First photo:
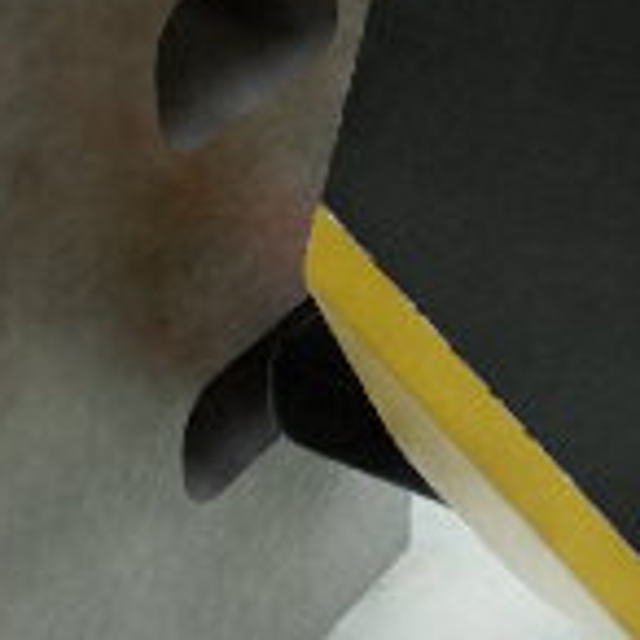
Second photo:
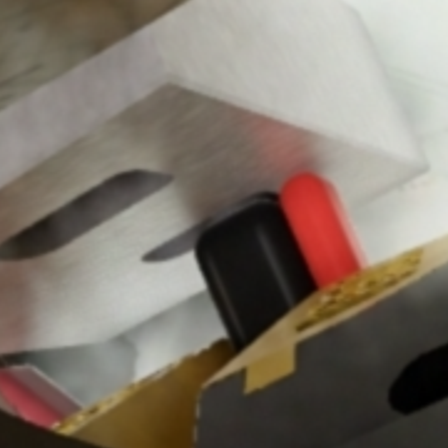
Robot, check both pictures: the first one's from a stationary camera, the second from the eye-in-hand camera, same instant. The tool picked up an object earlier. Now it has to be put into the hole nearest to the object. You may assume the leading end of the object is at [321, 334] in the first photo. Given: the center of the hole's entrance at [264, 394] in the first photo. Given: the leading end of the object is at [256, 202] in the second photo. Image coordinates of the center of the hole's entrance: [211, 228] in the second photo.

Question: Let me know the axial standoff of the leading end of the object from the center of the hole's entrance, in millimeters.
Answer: 0.1 mm
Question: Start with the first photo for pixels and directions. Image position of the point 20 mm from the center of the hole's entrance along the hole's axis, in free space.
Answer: [493, 492]
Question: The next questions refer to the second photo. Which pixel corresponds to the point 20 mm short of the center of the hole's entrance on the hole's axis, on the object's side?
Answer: [270, 366]
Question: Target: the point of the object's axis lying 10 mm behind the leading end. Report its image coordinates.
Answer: [287, 272]
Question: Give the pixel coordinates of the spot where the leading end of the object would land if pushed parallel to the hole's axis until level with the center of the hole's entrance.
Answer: [256, 201]
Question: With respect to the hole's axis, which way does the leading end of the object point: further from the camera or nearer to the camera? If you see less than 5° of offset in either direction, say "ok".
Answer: ok
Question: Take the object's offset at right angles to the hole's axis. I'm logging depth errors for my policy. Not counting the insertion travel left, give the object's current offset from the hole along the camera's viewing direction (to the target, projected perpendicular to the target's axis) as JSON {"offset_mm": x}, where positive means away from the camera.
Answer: {"offset_mm": -4.0}
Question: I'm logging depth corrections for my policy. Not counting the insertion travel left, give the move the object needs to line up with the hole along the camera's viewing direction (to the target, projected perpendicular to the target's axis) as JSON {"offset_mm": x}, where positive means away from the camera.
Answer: {"offset_mm": 4.0}
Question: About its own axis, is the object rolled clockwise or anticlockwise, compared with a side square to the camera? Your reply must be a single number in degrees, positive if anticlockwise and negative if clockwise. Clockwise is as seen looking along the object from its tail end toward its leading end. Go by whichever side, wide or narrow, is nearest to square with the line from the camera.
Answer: +18
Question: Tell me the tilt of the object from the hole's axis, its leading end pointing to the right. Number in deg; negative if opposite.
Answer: 0
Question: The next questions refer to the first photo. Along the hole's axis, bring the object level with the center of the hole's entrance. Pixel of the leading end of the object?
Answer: [320, 333]
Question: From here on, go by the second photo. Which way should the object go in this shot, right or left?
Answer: It should go left.
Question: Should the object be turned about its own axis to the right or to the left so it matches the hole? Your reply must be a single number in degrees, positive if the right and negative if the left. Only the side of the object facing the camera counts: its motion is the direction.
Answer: -4
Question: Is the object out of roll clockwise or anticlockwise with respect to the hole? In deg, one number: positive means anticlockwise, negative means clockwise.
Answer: -4
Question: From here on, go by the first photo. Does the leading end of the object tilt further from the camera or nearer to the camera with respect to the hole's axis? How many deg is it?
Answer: 0°
